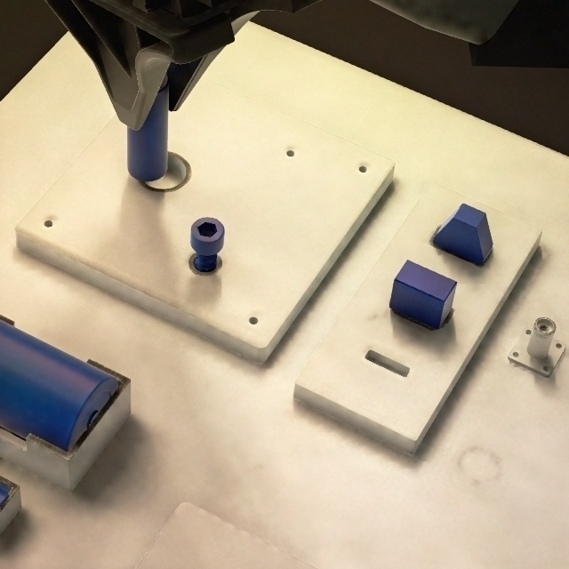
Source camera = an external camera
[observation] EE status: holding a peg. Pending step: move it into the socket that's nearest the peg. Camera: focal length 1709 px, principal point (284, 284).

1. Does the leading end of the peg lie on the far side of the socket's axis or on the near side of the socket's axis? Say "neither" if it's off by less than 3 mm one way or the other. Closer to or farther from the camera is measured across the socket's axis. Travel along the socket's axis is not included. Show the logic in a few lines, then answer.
Lower end at (147, 167), socket at (162, 171)
Gap along the axis ≈ 4.8 mm
Pushed straight in, it lands at (147, 175)
Its miss has a component of 4.4 px to the near side
Scale that way ≈ 1.88 px/mm
Offset = 4.4 / 1.88 = 2.3 mm
Final answer: neither

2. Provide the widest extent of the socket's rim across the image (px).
47 px

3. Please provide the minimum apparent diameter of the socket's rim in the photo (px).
35 px

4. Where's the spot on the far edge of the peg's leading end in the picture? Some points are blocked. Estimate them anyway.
(147, 152)

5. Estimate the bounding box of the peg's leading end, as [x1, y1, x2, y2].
[127, 152, 167, 182]

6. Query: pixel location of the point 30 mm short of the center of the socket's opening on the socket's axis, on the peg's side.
(163, 118)

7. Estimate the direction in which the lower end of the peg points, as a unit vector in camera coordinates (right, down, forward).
[-0.07, 0.61, 0.79]
